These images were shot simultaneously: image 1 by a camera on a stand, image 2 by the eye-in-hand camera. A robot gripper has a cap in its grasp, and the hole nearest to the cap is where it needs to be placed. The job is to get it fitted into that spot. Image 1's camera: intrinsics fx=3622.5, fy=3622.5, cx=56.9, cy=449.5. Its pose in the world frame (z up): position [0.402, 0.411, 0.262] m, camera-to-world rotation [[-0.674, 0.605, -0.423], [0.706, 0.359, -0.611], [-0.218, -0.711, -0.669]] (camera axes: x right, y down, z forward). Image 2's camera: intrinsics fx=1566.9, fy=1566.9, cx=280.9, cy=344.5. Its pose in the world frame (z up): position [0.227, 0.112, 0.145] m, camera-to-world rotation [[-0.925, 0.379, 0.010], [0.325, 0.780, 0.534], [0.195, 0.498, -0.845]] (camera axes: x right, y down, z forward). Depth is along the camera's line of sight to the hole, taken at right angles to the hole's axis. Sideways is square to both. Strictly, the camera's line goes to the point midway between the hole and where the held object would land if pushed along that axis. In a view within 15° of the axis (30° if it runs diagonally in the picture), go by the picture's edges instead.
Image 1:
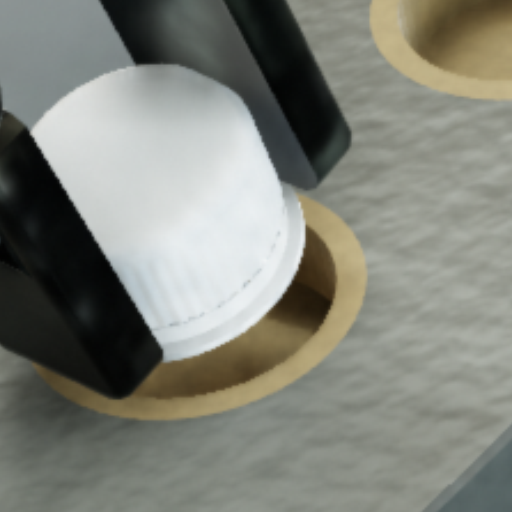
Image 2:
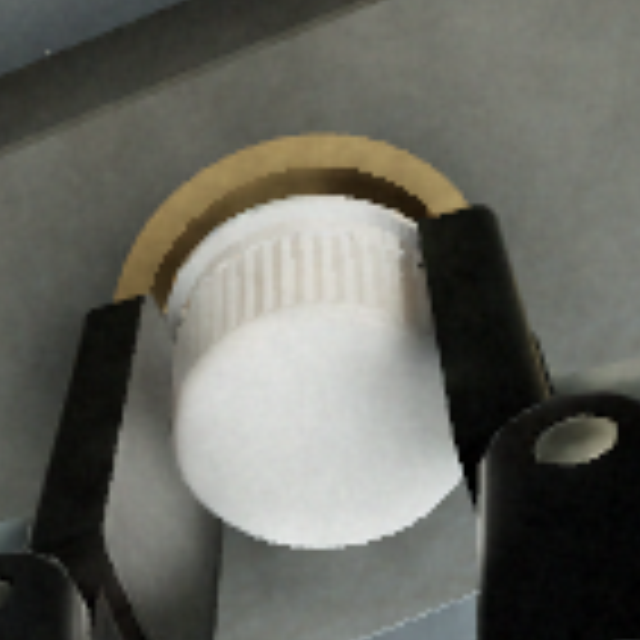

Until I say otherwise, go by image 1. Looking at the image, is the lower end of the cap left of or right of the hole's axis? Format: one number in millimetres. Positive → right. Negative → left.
-0.6
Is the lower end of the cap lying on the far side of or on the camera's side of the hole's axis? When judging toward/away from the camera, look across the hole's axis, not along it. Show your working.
Image 1: leading end at (177, 257), hole at (193, 297)
Image 2: leading end at (316, 324), hole at (306, 314)
Let g be the gap along the axis, d the offset away from image 1's camera, and s the offset to the right in image 1
s ≈ -0.6 mm
In image 1 it looks 4.4 mm out along the axis: 0.76 g + 0.65 d = 4.4
In image 2 it looks 1.1 mm out along the axis: 0.52 g - 0.66 d + 0.54 s = 1.1
Solving: g = 4.6 mm, d = 1.4 mm
So: Far side
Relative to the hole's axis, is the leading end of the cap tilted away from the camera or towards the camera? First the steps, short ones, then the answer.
Leading end at (177, 257)
10 mm back along its center line: (147, 196)
If it were straight, that would be at (157, 183)
The difference has a component of 9.1 px towards the camera
At about 6.21 px/mm, that's 9.1 / 6.21 = 1.5 mm
Its tail end leans asin(1.5 / 10) = 9° that way, so its leading end points away from the camera
So: Away
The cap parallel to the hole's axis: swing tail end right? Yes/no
Yes
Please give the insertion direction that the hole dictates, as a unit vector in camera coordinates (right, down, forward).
[0.22, 0.71, 0.67]
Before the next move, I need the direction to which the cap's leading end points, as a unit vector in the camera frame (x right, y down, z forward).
[0.32, 0.57, 0.76]
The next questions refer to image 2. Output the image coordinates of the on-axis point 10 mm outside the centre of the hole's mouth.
(330, 369)
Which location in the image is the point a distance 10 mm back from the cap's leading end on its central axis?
(321, 392)
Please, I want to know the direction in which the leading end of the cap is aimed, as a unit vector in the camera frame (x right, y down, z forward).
[-0.03, -0.59, 0.81]
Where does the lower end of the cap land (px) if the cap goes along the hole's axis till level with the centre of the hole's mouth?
(305, 300)
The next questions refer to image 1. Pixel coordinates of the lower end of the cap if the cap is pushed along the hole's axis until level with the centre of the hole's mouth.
(185, 290)
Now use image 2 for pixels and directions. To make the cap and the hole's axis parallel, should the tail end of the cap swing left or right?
Right
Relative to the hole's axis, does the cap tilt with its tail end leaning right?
No
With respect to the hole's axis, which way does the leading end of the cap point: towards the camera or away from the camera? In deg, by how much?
2° towards
